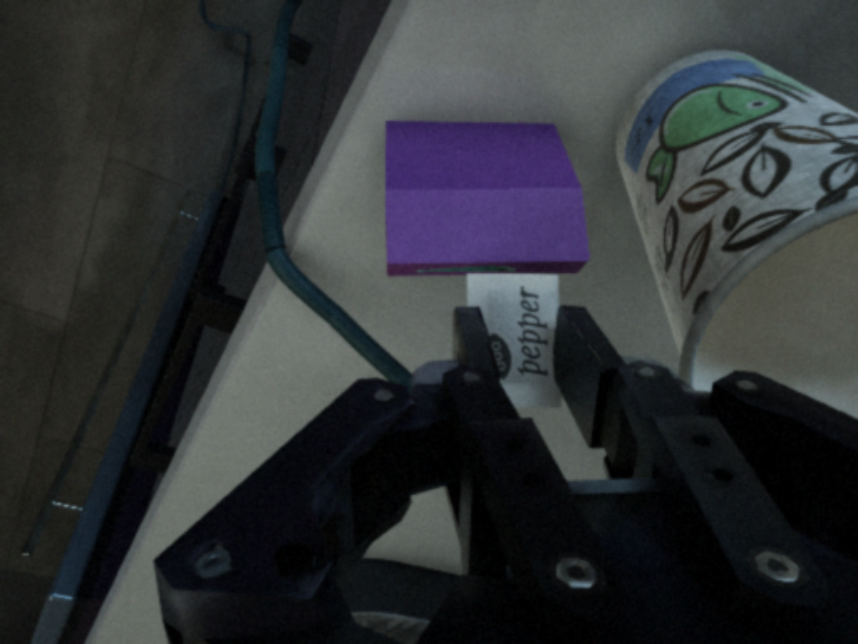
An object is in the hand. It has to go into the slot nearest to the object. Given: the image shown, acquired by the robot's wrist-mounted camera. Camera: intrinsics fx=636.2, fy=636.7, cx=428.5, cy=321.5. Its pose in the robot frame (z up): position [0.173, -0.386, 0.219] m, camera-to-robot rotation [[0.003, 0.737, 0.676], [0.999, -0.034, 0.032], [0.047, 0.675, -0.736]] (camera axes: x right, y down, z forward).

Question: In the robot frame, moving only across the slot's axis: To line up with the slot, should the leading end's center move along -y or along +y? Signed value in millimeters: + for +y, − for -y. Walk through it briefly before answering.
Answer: Move right ≈ -14.3 mm, along [-0.11, 0.99, 0.07]
Move farther from the camera ≈ 10.6 mm, along [0.84, 0.13, -0.53]
y: -14.3 × 0.99 + 10.6 × 0.13 = -12.8 mm
Final answer: -12.8
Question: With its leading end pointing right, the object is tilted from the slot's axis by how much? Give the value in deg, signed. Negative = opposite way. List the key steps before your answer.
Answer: Leading end at [513, 273]
30 mm back along its center line: [515, 378]
If it were straight, that would be at [521, 376]
The difference has a component of 5.7 px left
At about 3.62 px/mm, that's 5.7 / 3.62 = 1.6 mm
Its rear end leans asin(1.6 / 30) = 3° that way, so its leading end points right
Final answer: 3
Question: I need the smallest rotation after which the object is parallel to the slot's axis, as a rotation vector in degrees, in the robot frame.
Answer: [-2, -7, 1]
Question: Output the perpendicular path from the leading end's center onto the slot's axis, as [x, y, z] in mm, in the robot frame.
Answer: [10.5, -12.8, -6.7]
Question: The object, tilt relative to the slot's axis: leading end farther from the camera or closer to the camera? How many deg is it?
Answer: Closer, 6°
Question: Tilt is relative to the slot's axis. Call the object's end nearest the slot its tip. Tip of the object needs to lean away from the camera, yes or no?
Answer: Yes
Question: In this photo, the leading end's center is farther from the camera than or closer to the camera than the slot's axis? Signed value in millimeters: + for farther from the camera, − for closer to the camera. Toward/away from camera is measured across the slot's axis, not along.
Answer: -10.6
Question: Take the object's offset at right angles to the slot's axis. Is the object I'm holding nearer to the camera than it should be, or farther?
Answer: It's nearer than it should be.
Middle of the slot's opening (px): [464, 269]
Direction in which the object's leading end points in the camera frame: [0.00, -0.99, 0.14]
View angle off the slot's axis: 71°
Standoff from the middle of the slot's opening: 6.4 mm
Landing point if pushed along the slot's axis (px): [511, 253]
